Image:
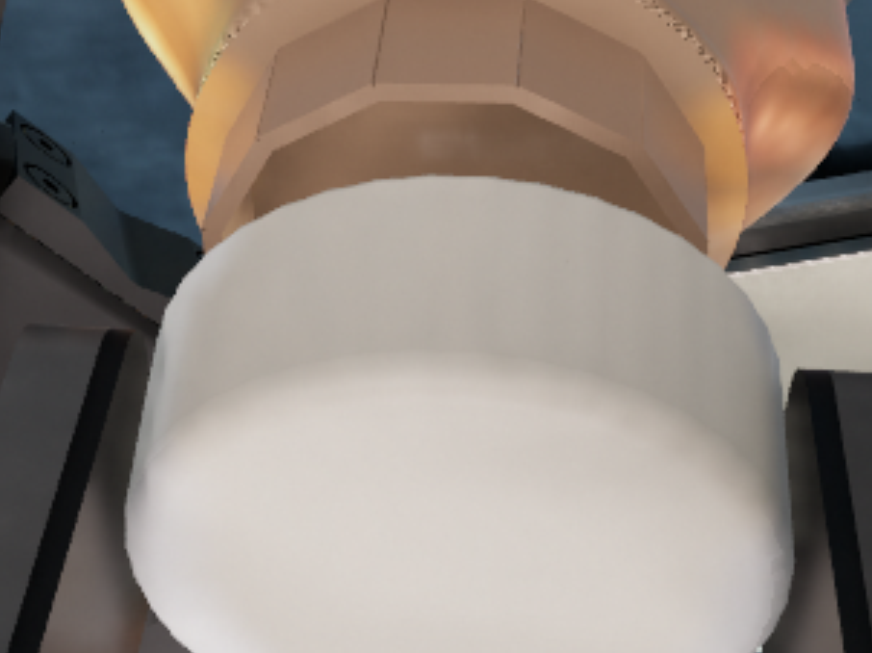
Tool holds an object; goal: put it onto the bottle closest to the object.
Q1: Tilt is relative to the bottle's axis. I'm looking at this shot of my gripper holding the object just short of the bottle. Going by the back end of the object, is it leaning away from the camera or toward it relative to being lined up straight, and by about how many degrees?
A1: Away from the camera, 7°

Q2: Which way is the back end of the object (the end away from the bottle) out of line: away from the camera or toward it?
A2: Away from the camera

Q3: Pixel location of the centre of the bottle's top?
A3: x=454, y=287

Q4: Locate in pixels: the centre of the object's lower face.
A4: x=468, y=390

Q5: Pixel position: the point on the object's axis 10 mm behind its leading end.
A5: x=459, y=517

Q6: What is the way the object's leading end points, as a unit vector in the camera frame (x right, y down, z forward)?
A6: [0.08, -0.74, 0.67]

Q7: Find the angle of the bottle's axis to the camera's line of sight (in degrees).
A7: 42

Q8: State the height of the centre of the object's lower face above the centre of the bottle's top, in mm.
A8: 9.7

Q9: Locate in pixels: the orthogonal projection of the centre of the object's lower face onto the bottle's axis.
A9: x=444, y=385

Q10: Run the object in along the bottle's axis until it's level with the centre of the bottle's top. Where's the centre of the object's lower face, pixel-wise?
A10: x=477, y=291

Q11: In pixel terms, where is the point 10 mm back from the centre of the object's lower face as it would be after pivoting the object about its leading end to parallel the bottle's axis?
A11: x=458, y=505
